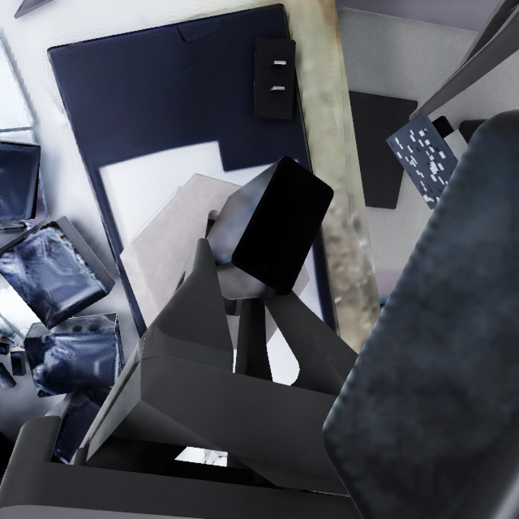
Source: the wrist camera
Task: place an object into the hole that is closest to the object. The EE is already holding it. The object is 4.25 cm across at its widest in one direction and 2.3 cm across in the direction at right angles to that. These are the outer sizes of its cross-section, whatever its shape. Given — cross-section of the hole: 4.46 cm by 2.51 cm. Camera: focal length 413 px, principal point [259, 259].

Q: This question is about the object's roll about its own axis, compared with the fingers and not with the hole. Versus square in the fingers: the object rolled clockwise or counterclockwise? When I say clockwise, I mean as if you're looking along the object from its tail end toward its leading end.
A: Clockwise
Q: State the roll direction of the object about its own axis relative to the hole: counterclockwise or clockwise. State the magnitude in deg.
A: Clockwise, 19°
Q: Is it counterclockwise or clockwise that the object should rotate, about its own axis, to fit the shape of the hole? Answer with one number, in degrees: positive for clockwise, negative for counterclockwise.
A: -19
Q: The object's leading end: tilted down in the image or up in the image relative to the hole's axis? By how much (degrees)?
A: 0°
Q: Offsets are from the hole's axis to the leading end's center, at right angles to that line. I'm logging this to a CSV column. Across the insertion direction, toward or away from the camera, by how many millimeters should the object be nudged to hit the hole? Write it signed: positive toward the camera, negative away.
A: 2.8
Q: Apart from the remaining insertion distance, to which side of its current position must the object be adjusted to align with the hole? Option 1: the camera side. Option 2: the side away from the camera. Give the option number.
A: 1
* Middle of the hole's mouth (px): [229, 263]
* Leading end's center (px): [230, 246]
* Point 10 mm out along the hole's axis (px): [237, 260]
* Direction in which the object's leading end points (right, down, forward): [-0.42, 0.12, 0.90]
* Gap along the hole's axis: 1.7 mm
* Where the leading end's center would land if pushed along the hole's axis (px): [229, 247]
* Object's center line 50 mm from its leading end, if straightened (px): [285, 224]
